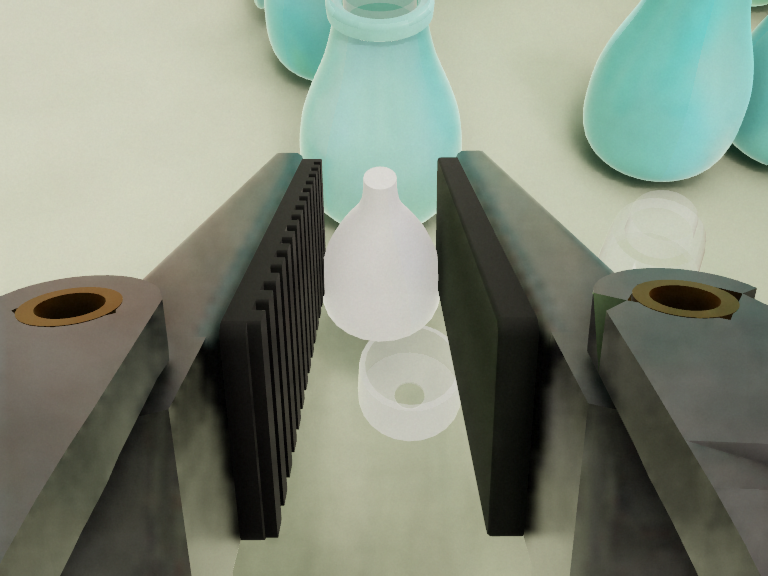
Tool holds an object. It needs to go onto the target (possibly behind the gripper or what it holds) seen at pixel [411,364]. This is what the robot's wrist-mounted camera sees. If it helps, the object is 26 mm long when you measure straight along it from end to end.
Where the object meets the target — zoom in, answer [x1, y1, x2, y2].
[270, 110, 640, 480]
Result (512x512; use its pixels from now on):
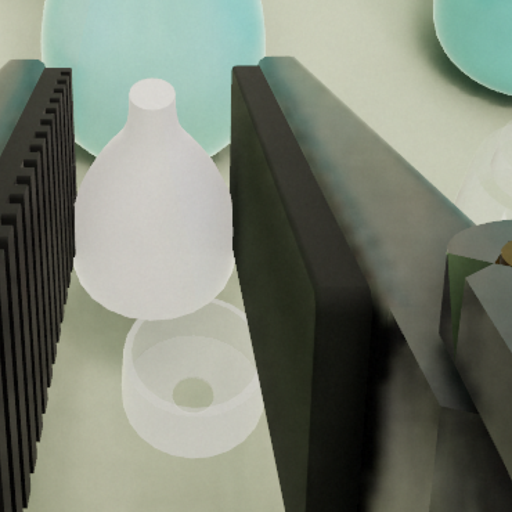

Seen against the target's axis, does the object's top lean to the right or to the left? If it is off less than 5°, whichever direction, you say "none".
none

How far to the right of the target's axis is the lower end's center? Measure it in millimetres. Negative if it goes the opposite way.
-5.5

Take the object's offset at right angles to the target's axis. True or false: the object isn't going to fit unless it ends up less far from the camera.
True

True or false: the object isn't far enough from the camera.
False

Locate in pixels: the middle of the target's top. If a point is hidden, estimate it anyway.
(195, 352)

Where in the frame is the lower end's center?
(153, 253)

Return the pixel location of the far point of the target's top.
(195, 293)

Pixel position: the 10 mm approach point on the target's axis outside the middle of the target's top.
(197, 308)

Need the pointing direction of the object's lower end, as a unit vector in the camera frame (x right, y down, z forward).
[0.00, 0.62, 0.78]

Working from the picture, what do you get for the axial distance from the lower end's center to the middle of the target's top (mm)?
18.1

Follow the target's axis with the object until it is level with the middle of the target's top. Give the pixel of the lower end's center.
(154, 337)
